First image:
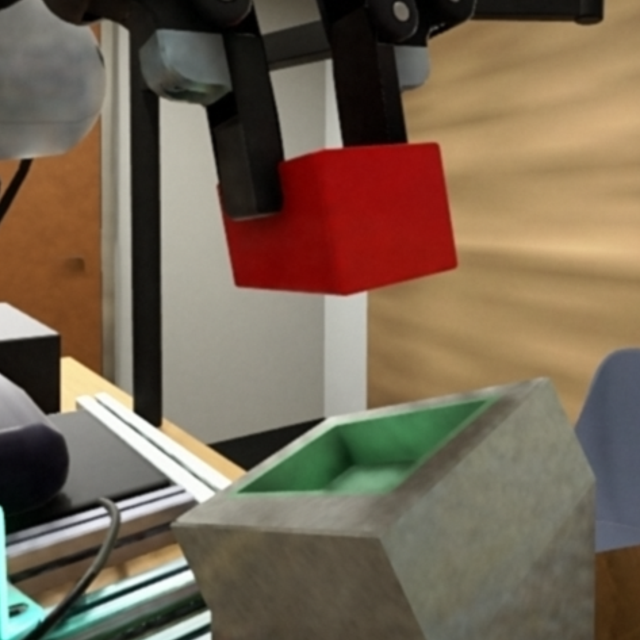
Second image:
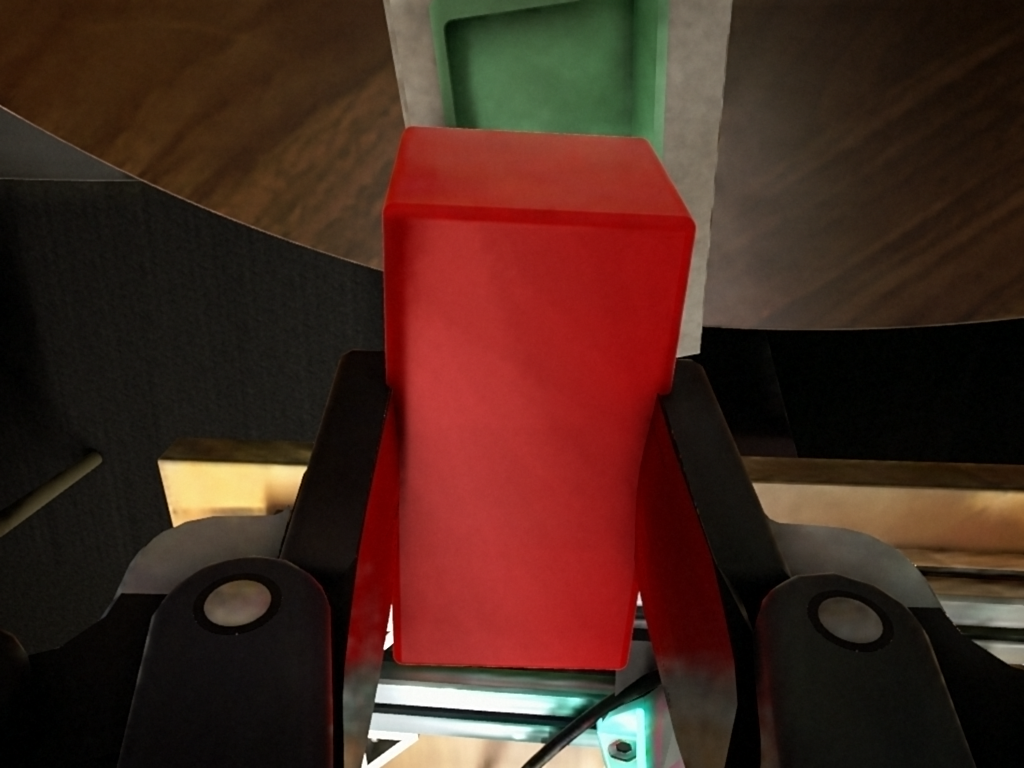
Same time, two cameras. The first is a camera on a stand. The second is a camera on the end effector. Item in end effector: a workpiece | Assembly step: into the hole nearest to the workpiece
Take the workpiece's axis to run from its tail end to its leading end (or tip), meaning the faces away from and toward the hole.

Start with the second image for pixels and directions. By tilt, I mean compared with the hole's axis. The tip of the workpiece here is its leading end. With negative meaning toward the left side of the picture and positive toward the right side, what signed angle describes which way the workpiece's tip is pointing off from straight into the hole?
+5°
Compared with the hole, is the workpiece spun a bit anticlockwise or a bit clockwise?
clockwise
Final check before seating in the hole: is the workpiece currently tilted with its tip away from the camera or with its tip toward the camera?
It is tilted with its tip 16° away from the camera.
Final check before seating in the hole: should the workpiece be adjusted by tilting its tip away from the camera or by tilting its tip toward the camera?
It should be adjusted by tilting its tip 16° toward the camera.
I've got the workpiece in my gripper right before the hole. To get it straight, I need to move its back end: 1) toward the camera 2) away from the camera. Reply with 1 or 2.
2
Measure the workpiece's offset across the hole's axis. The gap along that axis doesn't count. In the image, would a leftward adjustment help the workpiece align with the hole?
No
